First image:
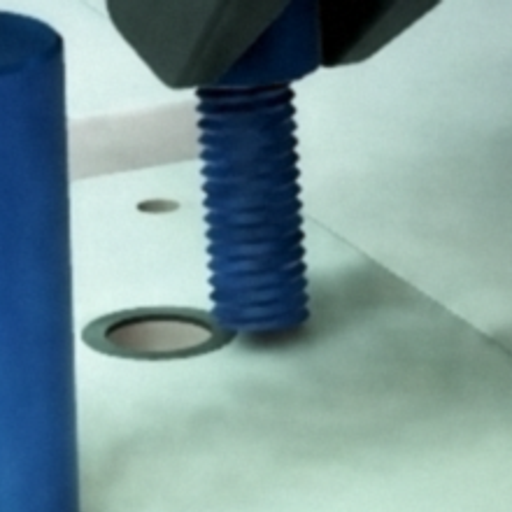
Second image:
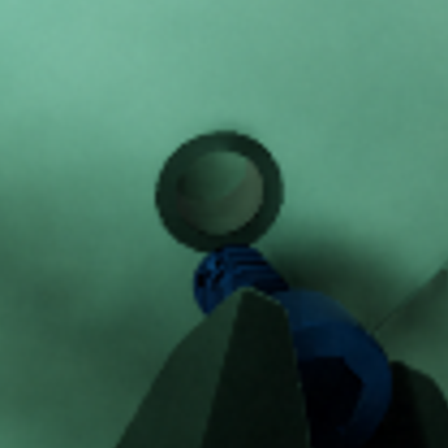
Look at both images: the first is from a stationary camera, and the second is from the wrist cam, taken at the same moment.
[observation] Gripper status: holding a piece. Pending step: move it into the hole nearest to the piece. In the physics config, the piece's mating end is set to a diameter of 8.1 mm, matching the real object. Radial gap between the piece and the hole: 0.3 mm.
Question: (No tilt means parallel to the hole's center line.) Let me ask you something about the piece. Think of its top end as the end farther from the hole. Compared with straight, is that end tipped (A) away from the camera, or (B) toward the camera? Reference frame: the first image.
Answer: A
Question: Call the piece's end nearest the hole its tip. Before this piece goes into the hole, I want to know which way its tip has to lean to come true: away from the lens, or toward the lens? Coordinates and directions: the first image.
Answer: Away from the lens
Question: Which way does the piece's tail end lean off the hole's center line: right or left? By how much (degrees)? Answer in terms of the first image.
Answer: 2 degrees left
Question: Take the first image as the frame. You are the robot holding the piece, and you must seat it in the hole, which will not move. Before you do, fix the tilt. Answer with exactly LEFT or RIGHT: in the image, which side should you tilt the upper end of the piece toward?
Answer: RIGHT
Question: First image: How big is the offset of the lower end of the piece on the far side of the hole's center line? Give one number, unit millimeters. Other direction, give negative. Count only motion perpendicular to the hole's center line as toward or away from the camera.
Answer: -2.1
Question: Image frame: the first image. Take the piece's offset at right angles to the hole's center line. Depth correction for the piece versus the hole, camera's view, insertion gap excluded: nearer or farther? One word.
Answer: farther
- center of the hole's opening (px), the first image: (158, 332)
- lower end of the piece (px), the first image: (260, 318)
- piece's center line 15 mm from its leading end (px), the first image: (247, 137)
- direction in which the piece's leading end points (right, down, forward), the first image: [0.08, 0.96, 0.28]
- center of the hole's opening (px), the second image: (220, 194)
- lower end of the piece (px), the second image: (230, 280)
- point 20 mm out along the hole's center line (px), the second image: (255, 276)
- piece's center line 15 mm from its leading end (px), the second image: (272, 335)
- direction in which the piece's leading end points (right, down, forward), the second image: [-0.32, -0.30, 0.90]
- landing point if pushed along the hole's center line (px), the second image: (227, 273)
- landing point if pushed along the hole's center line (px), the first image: (260, 338)
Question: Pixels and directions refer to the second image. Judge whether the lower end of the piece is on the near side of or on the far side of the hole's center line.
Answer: far side
